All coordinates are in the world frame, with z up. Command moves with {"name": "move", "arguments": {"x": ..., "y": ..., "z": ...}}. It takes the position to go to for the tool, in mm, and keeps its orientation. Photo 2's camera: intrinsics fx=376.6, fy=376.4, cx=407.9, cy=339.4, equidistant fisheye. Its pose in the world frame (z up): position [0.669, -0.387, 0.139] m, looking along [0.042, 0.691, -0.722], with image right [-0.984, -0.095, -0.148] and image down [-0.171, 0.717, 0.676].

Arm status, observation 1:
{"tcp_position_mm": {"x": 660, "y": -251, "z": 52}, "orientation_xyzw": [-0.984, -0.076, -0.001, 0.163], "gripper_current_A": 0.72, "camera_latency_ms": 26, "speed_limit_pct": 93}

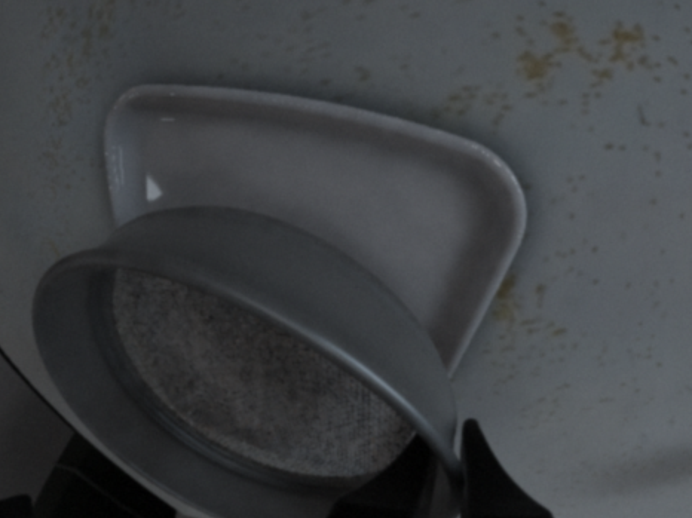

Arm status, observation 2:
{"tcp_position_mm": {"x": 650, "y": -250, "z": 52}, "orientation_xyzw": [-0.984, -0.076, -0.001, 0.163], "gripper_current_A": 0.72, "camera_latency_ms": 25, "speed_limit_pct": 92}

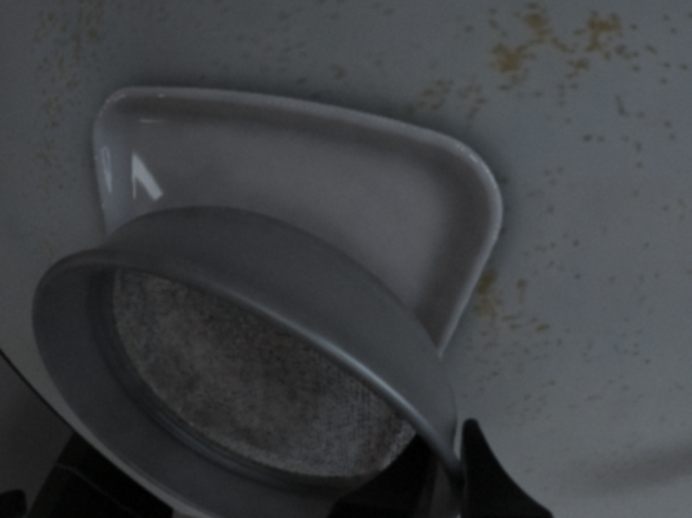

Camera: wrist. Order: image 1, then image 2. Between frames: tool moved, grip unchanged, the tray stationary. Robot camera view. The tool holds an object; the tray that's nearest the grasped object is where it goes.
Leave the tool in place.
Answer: {"name": "move", "arguments": {"x": 650, "y": -250, "z": 52}}
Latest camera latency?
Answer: 25 ms
